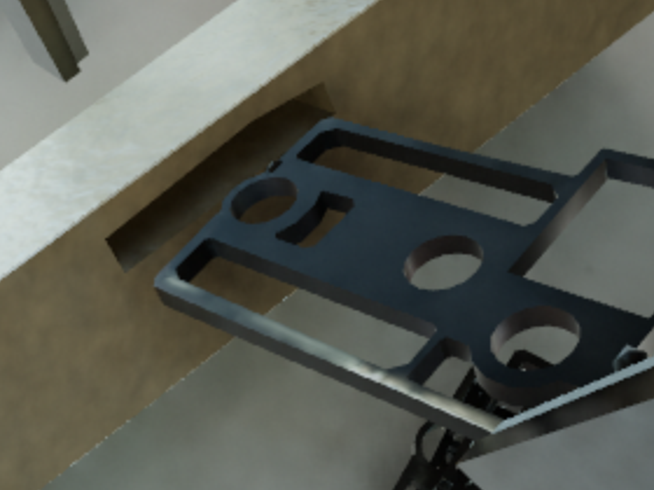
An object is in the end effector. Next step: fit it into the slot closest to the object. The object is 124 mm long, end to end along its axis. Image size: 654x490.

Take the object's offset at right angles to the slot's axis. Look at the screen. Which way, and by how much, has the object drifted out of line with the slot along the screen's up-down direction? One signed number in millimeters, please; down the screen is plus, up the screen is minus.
+3.3 mm

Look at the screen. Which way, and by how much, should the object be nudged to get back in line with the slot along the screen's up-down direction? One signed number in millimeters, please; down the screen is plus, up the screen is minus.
-3.3 mm

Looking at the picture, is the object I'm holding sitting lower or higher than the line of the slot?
lower

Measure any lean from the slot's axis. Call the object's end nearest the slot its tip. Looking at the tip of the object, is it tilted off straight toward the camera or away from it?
Toward

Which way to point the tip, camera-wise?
Away from the camera.

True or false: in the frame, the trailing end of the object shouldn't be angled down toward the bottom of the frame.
False

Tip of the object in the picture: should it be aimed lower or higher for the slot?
higher

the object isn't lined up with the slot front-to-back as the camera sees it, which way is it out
forward, toward the camera
